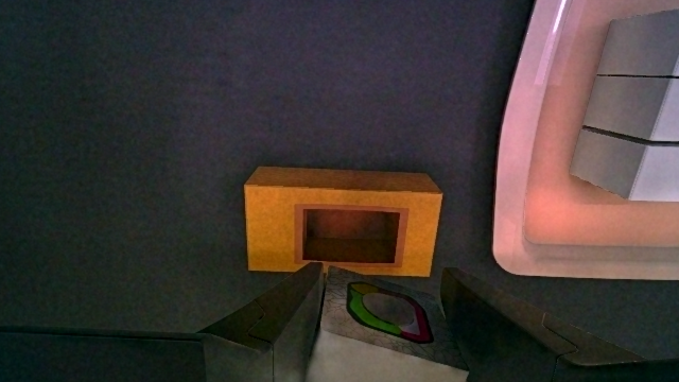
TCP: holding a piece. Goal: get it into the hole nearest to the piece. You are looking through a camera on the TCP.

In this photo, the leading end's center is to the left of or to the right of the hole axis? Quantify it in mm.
Right, 5 mm
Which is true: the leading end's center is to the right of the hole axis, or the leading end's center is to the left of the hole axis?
Right
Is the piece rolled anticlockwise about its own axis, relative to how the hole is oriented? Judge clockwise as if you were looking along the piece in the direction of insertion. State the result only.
No
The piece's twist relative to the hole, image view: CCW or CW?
CW
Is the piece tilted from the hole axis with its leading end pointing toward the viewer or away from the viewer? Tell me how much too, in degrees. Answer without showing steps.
Away, 9°
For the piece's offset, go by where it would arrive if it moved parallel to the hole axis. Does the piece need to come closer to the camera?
Yes.
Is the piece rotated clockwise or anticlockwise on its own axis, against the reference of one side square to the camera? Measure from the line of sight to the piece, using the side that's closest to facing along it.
Clockwise
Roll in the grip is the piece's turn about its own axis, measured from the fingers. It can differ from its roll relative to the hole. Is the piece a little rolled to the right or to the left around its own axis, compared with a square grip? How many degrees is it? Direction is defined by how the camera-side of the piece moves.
Right, 15°
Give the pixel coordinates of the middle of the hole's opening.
(350, 236)
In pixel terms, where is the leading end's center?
(372, 306)
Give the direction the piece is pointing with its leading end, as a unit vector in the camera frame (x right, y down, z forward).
[0.03, -0.19, 0.98]
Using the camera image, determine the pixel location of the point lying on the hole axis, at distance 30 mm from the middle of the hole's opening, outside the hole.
(353, 277)
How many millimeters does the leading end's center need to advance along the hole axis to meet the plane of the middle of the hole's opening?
34 mm
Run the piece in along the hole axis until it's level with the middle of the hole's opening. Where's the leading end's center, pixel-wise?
(364, 256)
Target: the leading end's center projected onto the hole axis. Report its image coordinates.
(354, 283)
